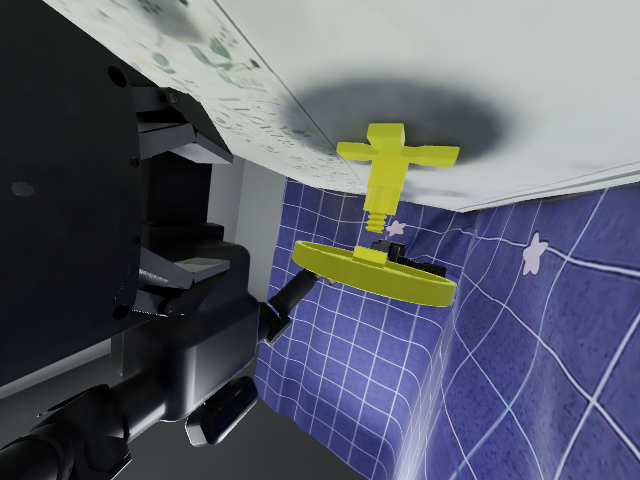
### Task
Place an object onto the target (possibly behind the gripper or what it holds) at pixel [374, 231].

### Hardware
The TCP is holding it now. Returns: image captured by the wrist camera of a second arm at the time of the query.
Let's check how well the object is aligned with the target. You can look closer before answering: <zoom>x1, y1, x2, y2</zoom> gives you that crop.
<zoom>330, 200, 430, 300</zoom>
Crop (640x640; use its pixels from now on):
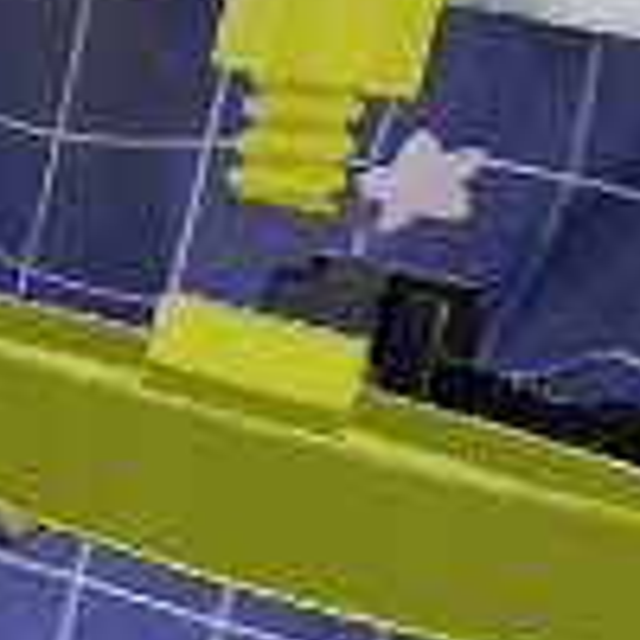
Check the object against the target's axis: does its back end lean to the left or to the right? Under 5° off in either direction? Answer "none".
none
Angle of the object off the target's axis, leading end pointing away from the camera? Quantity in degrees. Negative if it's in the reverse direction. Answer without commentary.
8
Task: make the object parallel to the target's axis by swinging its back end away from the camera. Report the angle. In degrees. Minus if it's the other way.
8
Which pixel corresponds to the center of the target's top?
[285, 201]
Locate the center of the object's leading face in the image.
[263, 315]
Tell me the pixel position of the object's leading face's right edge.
[367, 341]
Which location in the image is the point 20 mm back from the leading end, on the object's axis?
[239, 410]
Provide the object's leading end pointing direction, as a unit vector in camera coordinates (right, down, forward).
[0.24, -0.97, -0.03]
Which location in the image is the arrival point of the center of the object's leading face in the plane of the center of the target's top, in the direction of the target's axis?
[290, 200]
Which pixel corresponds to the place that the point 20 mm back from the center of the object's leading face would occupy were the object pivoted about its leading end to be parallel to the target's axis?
[241, 409]
